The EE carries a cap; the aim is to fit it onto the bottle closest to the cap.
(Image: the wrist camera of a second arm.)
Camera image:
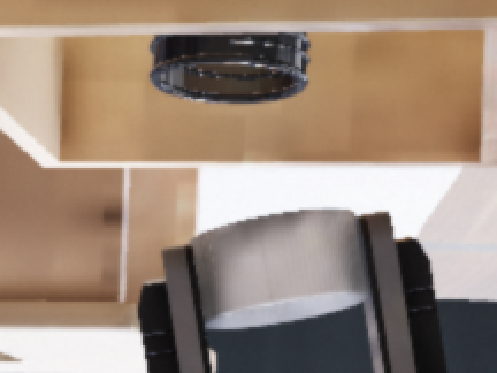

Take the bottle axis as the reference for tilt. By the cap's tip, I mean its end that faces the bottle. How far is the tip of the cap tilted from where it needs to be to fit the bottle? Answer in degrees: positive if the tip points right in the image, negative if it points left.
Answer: -11.5°
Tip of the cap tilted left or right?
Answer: Left
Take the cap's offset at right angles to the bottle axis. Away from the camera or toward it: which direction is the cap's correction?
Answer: Toward the camera.
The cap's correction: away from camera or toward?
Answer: Toward the camera.
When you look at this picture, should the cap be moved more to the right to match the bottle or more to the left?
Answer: left
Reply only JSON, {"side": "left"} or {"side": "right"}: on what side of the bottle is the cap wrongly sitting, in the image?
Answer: {"side": "right"}
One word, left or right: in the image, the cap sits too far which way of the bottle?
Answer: right
